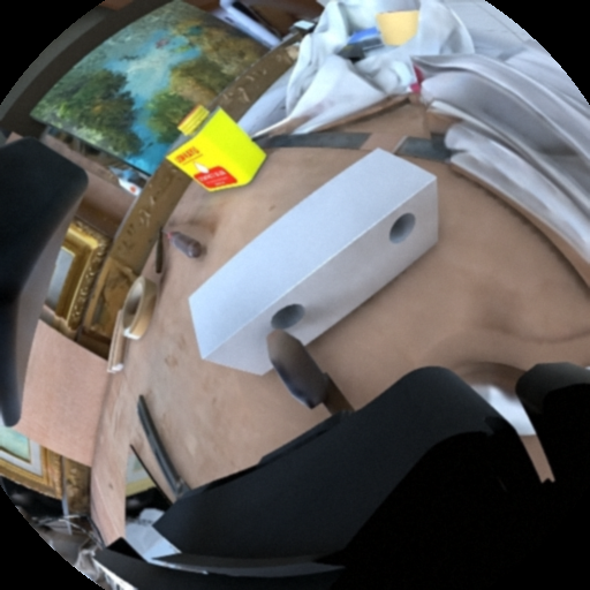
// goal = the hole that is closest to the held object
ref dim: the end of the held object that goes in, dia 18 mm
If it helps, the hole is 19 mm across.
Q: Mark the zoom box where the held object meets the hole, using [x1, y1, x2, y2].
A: [210, 260, 380, 430]
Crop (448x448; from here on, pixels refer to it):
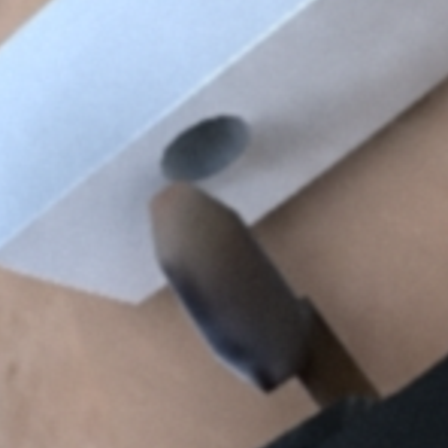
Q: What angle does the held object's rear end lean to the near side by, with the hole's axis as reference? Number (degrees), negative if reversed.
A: -11
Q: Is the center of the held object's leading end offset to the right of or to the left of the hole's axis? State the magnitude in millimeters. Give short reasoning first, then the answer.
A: Leading end at [168, 195], hole at [206, 150]
Gap along the axis ≈ 3.4 mm
Pushed straight in, it lands at [161, 181]
Its miss has a component of 54.1 px left
Scale that way ≈ 5.2 px/mm
Offset = 54.1 / 5.2 = 10.4 mm
Answer: 10.4 mm left
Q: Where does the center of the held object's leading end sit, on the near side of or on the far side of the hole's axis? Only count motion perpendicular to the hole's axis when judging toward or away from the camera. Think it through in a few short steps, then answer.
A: Leading end at [168, 195], hole at [206, 150]
Gap along the axis ≈ 3.4 mm
Pushed straight in, it lands at [161, 181]
Its miss has a component of 6.9 px to the far side
Scale that way ≈ 2.81 px/mm
Offset = 6.9 / 2.81 = 2.5 mm
Answer: Far side
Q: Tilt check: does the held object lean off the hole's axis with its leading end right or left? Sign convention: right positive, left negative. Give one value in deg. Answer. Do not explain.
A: -7
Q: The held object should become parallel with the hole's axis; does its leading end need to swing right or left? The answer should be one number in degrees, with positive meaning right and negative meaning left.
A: 7
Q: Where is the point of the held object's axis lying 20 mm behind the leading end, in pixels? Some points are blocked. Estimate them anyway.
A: [226, 280]
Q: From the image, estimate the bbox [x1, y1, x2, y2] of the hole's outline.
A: [160, 115, 250, 182]
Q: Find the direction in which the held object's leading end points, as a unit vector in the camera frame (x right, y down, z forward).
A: [-0.56, -0.72, 0.42]
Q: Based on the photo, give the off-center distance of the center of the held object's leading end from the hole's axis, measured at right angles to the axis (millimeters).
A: 10.7
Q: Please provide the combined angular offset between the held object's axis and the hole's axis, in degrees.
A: 13
